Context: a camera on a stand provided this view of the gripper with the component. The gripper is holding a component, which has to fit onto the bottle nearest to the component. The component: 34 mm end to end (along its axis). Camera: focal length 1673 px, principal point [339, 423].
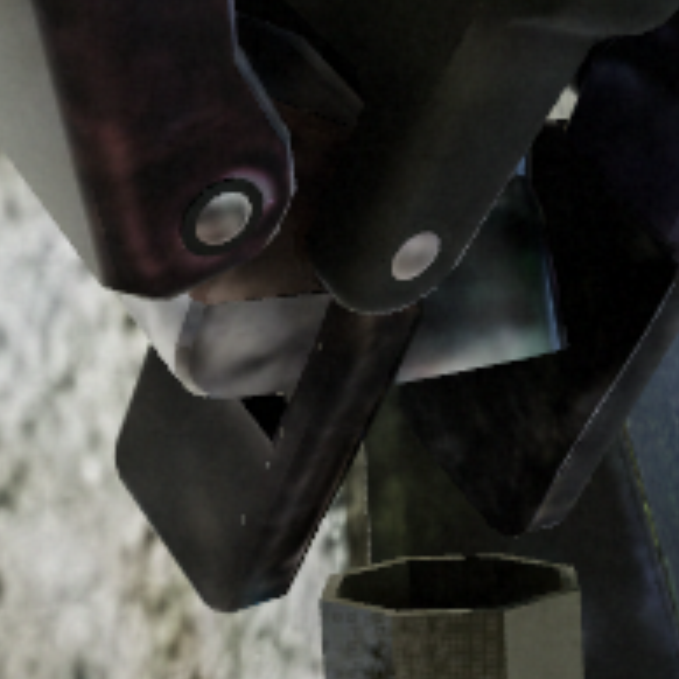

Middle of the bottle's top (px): [449, 582]
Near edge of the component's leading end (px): [398, 383]
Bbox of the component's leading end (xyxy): [236, 346, 568, 409]
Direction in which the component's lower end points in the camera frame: [0.19, 0.98, 0.05]
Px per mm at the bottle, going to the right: 10.6
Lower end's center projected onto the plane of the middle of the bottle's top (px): [412, 588]
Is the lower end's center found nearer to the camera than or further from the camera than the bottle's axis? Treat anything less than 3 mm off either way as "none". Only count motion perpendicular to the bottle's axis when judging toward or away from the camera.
none
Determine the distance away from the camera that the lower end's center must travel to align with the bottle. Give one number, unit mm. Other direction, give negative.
2.0
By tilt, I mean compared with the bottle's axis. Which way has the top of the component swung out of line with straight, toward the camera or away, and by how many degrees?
Away from the camera, 4°
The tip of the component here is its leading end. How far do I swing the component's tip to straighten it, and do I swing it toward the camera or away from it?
4°, away from the camera
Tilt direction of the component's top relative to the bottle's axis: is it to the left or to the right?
Left
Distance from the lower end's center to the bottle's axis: 4.0 mm
